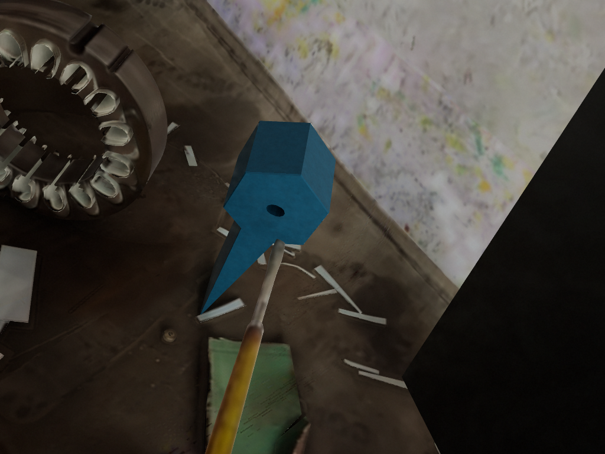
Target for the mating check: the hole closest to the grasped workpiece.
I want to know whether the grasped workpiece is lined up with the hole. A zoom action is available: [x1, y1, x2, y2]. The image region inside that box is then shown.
[230, 170, 340, 280]
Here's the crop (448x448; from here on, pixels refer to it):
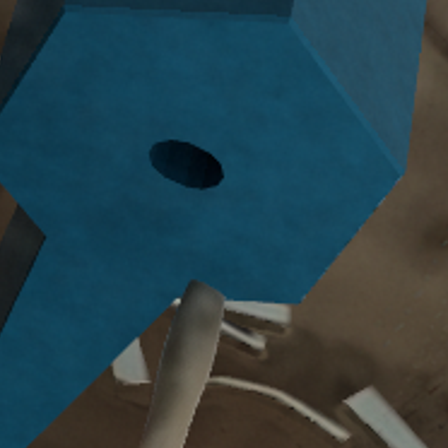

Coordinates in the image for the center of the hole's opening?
(186, 164)

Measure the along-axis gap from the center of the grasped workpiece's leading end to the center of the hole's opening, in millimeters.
14 mm

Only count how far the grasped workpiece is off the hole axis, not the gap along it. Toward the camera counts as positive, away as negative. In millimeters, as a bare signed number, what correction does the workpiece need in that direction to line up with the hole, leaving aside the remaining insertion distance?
2

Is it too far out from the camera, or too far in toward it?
Too far out from the camera, 2 mm.

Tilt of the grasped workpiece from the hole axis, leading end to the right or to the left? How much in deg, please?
right, 3 degrees

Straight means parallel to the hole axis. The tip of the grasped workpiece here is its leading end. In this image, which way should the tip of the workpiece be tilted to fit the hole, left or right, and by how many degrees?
Left, 3 degrees

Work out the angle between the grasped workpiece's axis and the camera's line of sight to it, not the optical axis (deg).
36 degrees

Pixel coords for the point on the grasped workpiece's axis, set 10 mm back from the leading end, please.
(189, 350)

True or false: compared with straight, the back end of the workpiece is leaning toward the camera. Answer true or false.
true

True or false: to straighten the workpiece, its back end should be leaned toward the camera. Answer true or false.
false

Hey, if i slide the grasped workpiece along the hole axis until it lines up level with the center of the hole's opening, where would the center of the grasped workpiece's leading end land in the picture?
(227, 187)

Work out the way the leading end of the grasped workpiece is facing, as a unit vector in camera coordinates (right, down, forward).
[0.14, -0.55, 0.82]

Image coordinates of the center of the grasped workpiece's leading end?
(208, 287)
